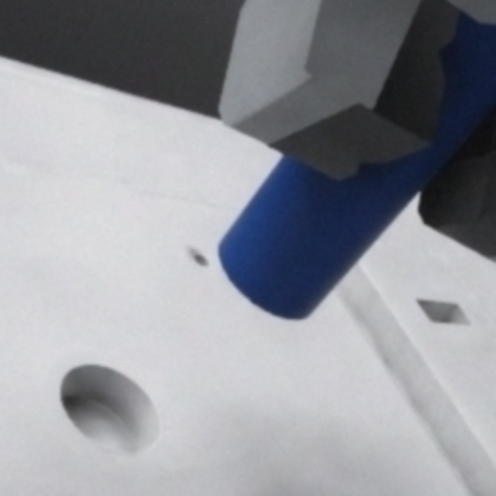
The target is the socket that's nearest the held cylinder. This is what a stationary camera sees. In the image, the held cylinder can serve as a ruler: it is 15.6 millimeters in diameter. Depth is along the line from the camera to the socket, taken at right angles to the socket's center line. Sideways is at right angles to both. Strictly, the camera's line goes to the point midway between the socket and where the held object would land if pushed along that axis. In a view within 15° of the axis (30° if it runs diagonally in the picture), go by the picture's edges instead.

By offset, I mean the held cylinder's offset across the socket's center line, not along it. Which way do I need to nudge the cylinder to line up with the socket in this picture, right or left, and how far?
Left, 6 mm
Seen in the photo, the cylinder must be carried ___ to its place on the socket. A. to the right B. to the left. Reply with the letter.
B
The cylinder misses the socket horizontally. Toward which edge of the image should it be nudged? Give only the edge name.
left
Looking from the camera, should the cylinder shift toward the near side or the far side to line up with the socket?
Near side
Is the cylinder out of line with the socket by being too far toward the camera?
No
